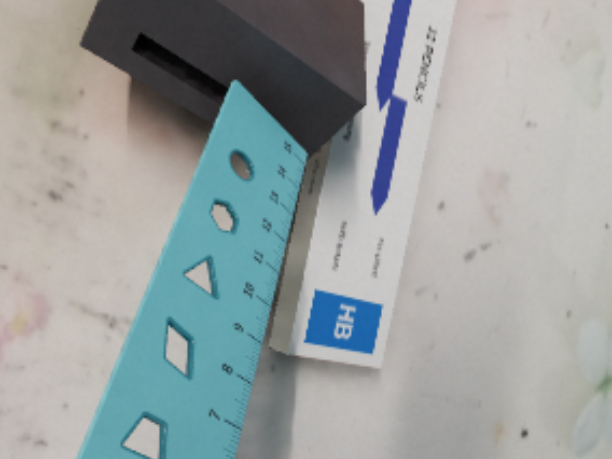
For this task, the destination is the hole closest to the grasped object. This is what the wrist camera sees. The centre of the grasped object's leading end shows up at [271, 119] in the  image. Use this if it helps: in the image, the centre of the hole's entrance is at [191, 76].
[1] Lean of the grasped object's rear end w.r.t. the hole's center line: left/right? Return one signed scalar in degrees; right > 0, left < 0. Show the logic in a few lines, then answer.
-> Leading end at [271, 119]
50 mm back along its center line: [228, 255]
If it were straight, that would be at [254, 265]
The difference has a component of 27.6 px left
At about 4.48 px/mm, that's 27.6 / 4.48 = 6.2 mm
Its rear end leans asin(6.2 / 50) = 7° that way, so its leading end points right
Final answer: -7

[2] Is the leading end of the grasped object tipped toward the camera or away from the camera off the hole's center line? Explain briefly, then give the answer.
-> If it were straight, the grasped object would be seen about 39° from end-on
It's seen about 37° from end-on
Its rear end leans 39 - 37 = 2° toward the camera, so its leading end points away from the camera
Final answer: away

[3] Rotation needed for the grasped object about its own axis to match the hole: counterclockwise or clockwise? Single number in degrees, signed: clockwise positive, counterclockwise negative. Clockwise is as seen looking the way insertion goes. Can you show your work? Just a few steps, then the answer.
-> Across its leading end, its midline runs from [233, 79] to [306, 154]
Matched to the hole, that would run from [227, 86] to [312, 149]
So it's rolled about 11° clockwise
Final answer: -11

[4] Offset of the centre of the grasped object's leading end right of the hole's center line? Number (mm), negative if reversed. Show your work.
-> Leading end at [271, 119], hole at [191, 76]
Gap along the axis ≈ 11.0 mm
Pushed straight in, it lands at [274, 93]
Its miss has a component of 85.0 px right
Scale that way ≈ 3.56 px/mm
Offset = 85.0 / 3.56 = 23.9 mm
Final answer: 23.9

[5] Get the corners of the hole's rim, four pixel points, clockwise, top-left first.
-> [140, 32], [248, 100], [236, 114], [130, 49]

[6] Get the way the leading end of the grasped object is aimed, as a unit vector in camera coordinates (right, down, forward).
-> [0.19, -0.80, 0.57]
